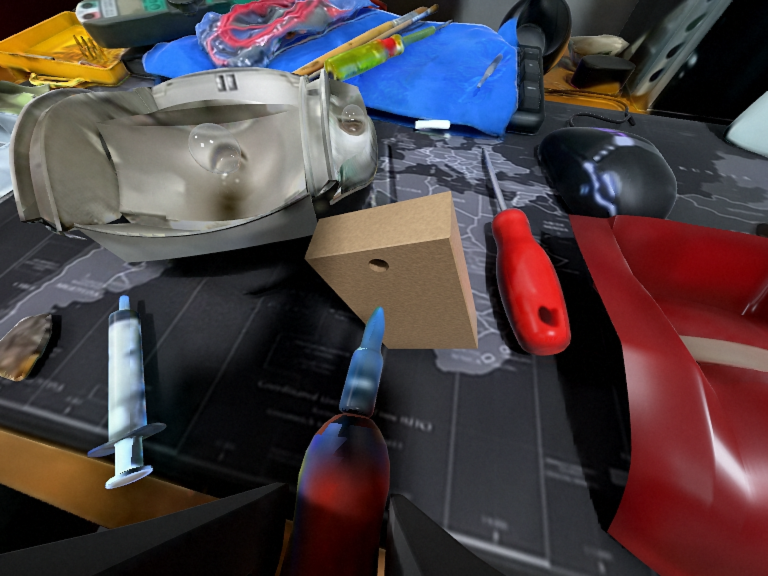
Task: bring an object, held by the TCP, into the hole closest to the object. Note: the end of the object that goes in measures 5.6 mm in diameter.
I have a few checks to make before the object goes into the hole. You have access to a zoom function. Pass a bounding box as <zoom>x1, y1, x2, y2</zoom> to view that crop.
<zoom>260, 220, 450, 410</zoom>
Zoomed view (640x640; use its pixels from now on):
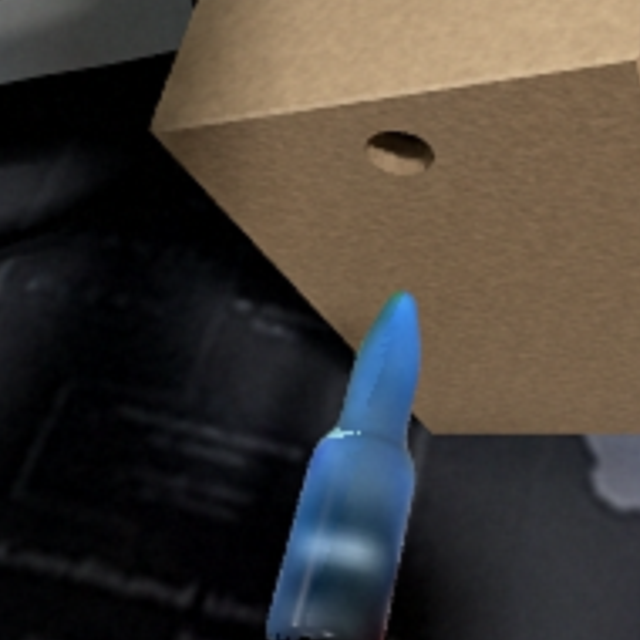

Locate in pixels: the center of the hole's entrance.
[399, 153]

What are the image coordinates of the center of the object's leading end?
[403, 293]

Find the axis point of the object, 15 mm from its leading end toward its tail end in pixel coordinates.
[373, 460]

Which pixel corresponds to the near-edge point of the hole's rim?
[402, 131]

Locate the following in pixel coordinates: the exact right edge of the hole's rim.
[434, 159]

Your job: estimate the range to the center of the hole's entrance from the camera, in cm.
8.3 cm

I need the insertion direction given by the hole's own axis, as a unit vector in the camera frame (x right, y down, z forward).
[0.14, -0.84, 0.53]

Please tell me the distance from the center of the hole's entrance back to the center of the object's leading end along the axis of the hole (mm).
12.1

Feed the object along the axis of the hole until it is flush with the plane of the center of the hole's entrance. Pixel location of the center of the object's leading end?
[421, 181]

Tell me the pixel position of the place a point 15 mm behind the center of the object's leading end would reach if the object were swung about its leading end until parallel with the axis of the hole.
[375, 461]

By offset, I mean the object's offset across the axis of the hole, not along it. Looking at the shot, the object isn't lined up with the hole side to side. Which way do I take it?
Left

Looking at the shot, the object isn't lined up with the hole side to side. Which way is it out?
Right

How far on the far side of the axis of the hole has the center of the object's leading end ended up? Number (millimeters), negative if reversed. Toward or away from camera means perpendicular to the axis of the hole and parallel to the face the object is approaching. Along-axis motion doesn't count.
3.7

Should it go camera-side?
Yes.
